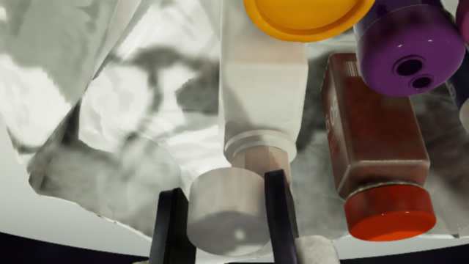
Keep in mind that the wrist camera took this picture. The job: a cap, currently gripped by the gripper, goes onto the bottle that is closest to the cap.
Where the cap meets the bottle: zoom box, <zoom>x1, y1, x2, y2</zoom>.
<zoom>130, 54, 340, 264</zoom>
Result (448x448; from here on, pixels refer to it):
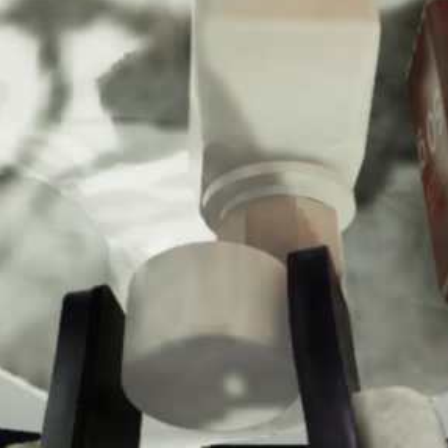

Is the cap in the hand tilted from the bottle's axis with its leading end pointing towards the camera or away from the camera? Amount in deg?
away, 12.3°

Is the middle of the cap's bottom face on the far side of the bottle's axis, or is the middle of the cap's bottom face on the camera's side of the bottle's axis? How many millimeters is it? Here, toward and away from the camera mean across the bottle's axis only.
camera's side, 8.0 mm

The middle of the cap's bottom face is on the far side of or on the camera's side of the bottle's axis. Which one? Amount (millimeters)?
camera's side, 8.0 mm

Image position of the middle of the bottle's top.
x=282, y=295

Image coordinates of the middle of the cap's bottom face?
x=213, y=297

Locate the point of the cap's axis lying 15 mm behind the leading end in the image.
x=212, y=371

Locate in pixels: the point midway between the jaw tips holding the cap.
x=209, y=293

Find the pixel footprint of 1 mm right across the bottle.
5.4

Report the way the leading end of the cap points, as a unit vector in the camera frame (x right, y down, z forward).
[0.00, -0.69, 0.72]

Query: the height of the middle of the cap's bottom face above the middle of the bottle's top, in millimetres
3.9 mm

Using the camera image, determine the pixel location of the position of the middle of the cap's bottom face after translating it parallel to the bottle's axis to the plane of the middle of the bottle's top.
x=213, y=277

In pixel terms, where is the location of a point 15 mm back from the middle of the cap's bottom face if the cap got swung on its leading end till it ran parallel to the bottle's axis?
x=212, y=380

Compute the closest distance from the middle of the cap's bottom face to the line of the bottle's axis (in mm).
14.9 mm
